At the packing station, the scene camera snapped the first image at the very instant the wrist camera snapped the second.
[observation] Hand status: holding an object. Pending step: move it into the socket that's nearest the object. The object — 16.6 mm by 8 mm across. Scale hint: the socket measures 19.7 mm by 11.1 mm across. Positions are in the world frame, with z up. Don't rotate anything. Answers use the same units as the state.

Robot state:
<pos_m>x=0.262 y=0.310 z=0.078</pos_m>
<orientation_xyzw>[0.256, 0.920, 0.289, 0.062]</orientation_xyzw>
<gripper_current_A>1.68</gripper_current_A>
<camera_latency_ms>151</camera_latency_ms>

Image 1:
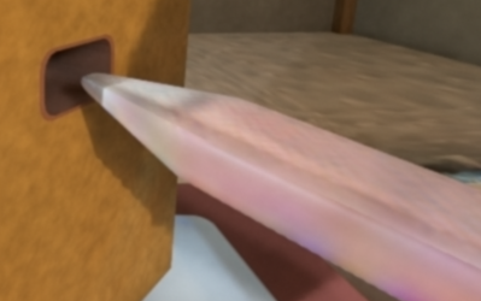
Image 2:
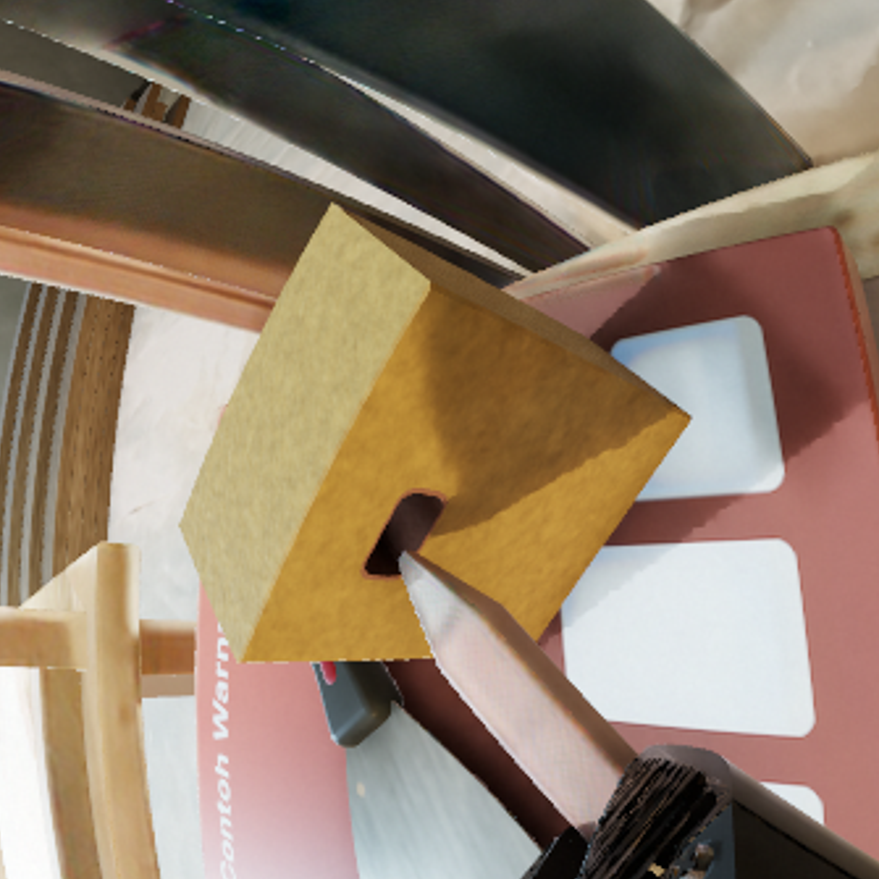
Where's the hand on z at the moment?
0.078 m
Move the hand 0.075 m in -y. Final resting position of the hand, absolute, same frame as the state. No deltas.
x=0.262 y=0.235 z=0.078
